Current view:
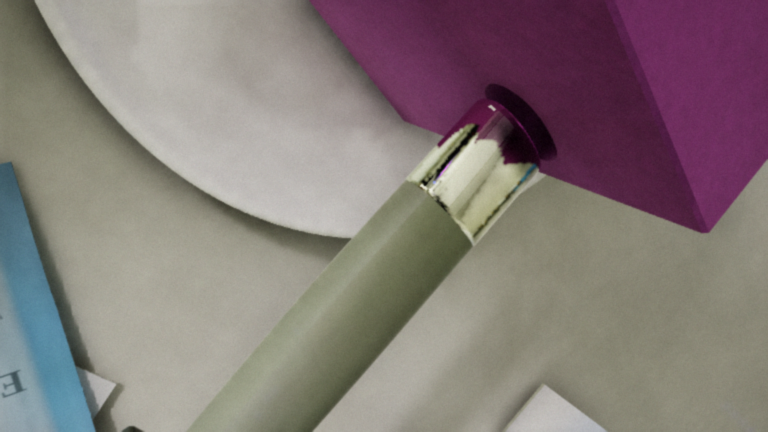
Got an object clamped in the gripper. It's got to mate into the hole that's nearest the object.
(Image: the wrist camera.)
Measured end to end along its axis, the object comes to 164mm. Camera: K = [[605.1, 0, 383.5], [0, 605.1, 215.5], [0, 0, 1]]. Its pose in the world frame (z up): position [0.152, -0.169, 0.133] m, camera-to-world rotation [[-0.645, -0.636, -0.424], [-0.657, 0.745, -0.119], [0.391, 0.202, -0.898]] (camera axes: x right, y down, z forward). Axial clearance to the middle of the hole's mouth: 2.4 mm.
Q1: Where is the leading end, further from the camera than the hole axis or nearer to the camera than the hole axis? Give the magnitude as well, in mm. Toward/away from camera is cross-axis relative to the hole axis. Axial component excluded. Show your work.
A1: Leading end at (513, 131), hole at (521, 124)
Gap along the axis ≈ 2.4 mm
Pushed straight in, it lands at (523, 120)
Its miss has a component of 4.4 px nearer to the camera
Scale that way ≈ 2.51 px/mm
Offset = 4.4 / 2.51 = 1.8 mm
Answer: nearer, 1.8 mm

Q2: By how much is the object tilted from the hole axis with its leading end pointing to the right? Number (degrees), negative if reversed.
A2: 1

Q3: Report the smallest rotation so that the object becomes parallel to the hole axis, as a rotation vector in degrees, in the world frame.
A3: [1, 0, 0]

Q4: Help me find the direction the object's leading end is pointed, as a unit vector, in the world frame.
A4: [-0.01, -1.00, 0.02]

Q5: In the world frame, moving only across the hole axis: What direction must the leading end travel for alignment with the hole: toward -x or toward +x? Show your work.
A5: Move to the right ≈ 0.1 mm, along [-0.87, 0.00, 0.49]
Move further from the camera ≈ 1.8 mm, along [-0.49, 0.00, -0.87]
x: 0.1 × -0.87 + 1.8 × -0.49 = -1.0 mm
Answer: -x

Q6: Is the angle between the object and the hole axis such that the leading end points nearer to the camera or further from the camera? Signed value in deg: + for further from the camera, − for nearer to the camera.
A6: -1

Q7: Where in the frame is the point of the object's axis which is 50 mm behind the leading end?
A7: (285, 385)

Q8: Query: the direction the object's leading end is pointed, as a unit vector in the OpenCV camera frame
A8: [0.67, -0.74, 0.10]

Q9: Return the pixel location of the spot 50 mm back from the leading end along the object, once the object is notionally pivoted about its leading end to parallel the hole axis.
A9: (288, 390)

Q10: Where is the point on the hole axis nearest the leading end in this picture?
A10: (511, 135)

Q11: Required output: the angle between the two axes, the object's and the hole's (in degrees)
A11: 1 degree
